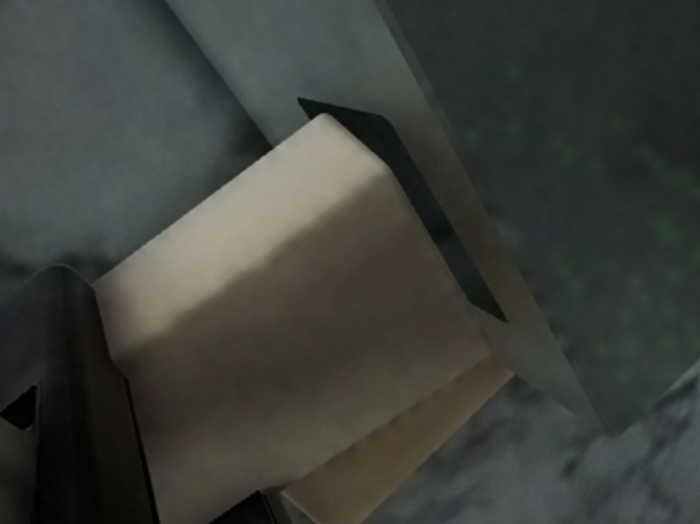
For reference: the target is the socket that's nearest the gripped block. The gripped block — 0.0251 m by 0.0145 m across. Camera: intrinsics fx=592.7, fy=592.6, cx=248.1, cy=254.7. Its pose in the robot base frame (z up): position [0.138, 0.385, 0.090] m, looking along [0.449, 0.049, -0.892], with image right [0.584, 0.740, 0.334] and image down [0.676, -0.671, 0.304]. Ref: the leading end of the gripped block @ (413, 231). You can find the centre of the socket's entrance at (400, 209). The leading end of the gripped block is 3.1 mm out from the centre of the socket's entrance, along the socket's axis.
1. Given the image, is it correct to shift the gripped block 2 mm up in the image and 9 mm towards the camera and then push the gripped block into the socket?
Not yet. That move goes the wrong way. Swing the gripped block's tail end 8° down in the image and 9° towards the camera, pivoting on its leading end. Turn it 3° counterclockwise, as seen from its tail end. Shift the gripped block 2 mm up in the image and 9 mm away from the camera. Then slide it straight in.

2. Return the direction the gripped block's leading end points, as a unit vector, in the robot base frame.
[0.02, 0.98, 0.21]

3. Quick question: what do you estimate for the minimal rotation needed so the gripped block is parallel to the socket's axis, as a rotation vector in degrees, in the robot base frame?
[-12, 0, 1]

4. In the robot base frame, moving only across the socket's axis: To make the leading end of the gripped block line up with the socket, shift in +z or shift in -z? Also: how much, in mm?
-z, 8 mm

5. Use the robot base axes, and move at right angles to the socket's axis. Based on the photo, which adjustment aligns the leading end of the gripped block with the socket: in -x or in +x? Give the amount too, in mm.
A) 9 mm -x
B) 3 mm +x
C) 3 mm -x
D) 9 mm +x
B

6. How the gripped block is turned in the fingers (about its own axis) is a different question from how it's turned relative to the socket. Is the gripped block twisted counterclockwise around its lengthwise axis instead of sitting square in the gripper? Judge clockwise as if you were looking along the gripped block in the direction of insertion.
no

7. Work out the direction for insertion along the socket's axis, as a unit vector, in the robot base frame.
[0.00, 1.00, 0.00]

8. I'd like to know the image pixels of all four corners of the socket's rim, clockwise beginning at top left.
(294, 96), (387, 116), (511, 326), (409, 267)

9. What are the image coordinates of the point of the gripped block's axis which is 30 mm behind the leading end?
(165, 403)

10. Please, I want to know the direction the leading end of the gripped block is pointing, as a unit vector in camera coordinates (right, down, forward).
[0.80, -0.58, -0.13]

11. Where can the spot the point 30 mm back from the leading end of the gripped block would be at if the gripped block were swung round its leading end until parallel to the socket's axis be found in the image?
(178, 447)

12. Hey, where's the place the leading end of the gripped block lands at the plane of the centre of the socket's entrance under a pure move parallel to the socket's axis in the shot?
(437, 209)
